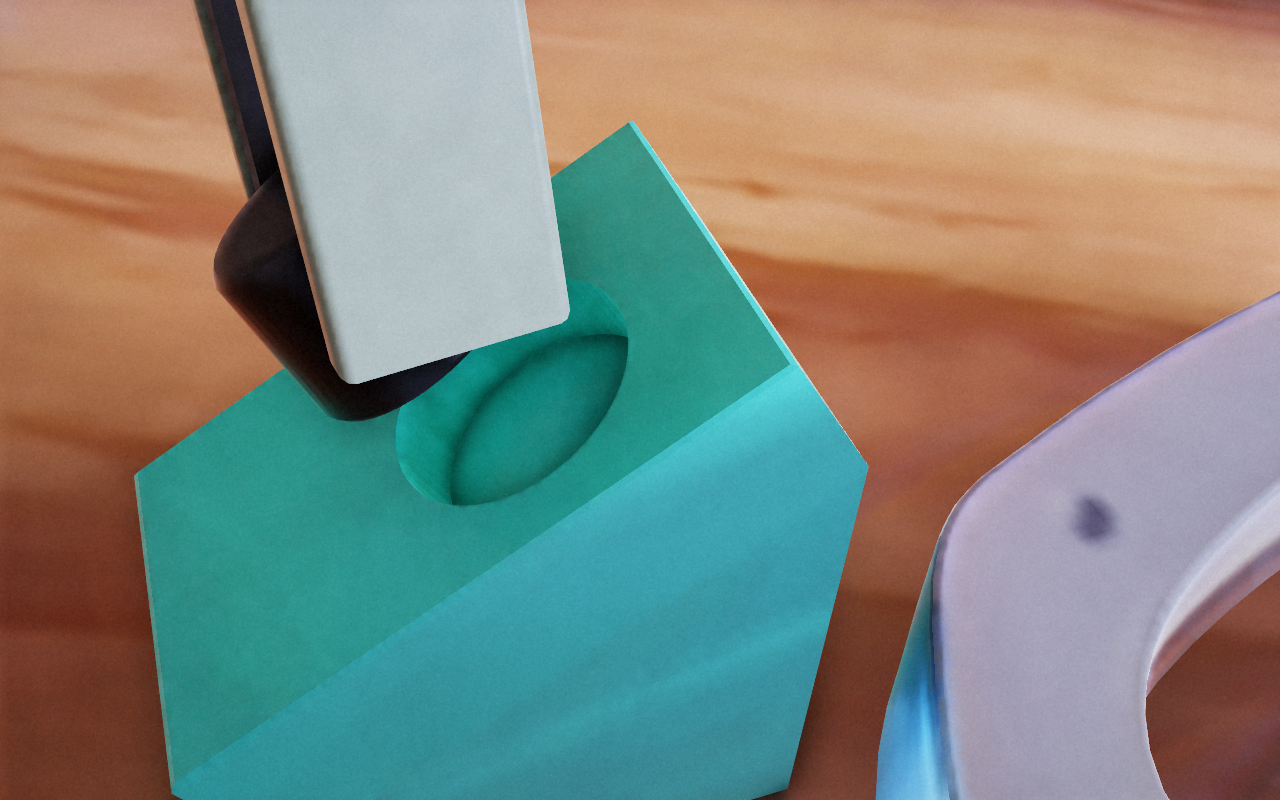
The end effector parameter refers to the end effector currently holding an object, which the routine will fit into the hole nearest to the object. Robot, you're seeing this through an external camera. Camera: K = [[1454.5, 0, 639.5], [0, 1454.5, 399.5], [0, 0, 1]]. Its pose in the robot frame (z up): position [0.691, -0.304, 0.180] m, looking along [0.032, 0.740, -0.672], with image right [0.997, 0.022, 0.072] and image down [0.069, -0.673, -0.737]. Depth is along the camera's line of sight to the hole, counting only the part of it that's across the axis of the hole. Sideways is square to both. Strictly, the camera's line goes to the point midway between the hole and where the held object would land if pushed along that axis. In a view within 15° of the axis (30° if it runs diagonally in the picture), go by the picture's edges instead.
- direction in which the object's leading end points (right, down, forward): [0.57, 0.63, 0.53]
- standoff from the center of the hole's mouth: 15.6 mm
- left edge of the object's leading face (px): (324, 413)
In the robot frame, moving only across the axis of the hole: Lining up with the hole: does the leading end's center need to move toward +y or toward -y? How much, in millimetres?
+y, 1.4 mm
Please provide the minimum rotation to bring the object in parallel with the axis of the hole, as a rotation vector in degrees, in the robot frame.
[8, 6, 6]
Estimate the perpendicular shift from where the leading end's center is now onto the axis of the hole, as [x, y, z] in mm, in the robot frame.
[1.2, 1.4, 1.0]
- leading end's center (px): (420, 321)
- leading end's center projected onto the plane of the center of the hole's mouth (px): (497, 400)
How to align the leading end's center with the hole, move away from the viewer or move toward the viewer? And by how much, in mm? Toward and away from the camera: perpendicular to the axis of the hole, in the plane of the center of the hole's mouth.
away, 0.4 mm
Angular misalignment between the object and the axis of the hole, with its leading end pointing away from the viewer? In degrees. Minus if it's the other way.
-11.6
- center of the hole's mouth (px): (508, 387)
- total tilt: 11.6 degrees
